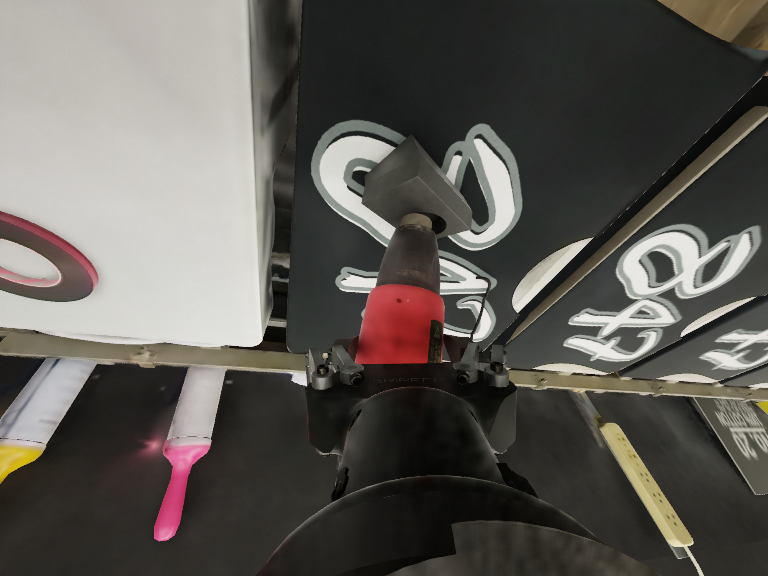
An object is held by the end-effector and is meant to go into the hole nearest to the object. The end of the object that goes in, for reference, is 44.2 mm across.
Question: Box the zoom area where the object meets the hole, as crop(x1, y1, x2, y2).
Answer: crop(270, 200, 520, 450)
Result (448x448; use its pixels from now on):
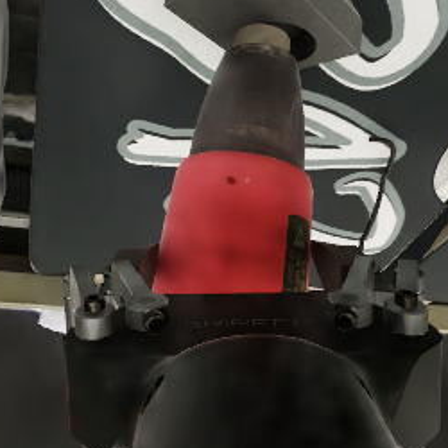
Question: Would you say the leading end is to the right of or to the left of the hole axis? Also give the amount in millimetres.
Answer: Left, 8.7 mm
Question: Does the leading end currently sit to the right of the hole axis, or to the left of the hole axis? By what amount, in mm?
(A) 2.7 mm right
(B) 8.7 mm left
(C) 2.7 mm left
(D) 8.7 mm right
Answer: B
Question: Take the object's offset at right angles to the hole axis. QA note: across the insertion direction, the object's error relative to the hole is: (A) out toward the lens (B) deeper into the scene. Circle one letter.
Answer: A
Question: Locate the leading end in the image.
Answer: (262, 39)
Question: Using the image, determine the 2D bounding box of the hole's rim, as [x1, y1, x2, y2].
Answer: [238, 21, 316, 64]
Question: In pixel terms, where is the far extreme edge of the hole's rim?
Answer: (273, 63)
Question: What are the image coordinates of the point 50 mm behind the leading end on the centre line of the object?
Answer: (251, 118)
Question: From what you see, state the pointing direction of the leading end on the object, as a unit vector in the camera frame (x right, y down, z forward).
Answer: [0.15, -0.94, 0.31]
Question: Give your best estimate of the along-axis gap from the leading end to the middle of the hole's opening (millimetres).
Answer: 3.9 mm
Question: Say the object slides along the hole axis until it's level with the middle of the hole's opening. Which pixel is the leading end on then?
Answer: (263, 33)
